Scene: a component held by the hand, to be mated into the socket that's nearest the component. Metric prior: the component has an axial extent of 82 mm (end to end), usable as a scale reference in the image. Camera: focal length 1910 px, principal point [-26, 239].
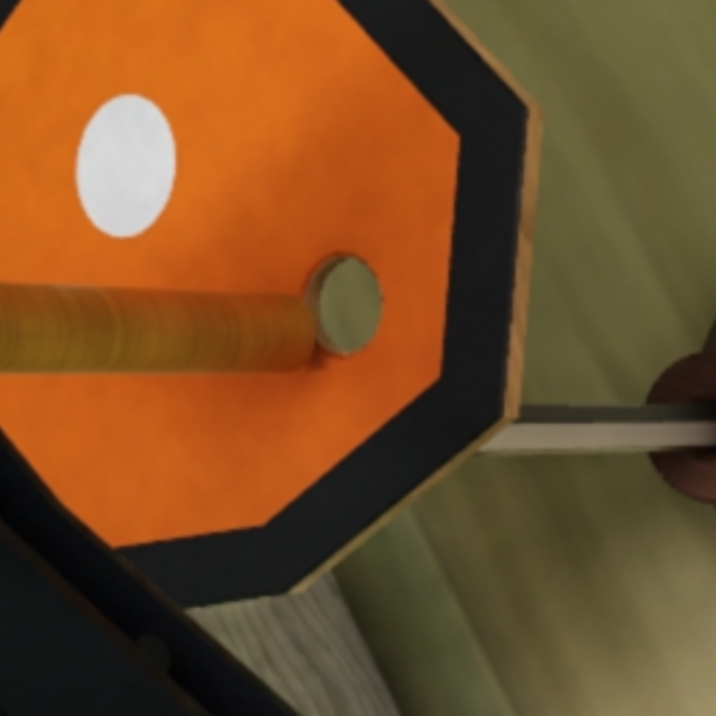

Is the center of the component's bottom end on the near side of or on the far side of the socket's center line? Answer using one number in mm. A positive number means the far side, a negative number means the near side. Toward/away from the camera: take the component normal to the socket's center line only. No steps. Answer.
3.8

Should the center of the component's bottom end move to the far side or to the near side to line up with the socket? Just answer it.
Near side

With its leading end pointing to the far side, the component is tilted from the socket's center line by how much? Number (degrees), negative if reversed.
0

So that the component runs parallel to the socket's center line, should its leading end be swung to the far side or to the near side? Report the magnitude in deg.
0 deg

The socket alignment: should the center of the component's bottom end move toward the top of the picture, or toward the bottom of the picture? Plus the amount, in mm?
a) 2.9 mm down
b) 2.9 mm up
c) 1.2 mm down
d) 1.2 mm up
b

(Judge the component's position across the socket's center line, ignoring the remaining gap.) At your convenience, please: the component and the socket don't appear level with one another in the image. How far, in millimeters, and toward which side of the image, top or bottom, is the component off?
Toward the bottom, 2.9 mm
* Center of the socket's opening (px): [340, 305]
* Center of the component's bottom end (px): [294, 333]
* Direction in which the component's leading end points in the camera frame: [0.77, 0.04, 0.64]
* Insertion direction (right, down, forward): [0.77, 0.04, 0.63]
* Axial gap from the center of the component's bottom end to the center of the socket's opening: 2.4 mm
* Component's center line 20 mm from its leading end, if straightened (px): [150, 330]
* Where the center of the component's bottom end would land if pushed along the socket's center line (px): [310, 333]
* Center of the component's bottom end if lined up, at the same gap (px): [324, 304]
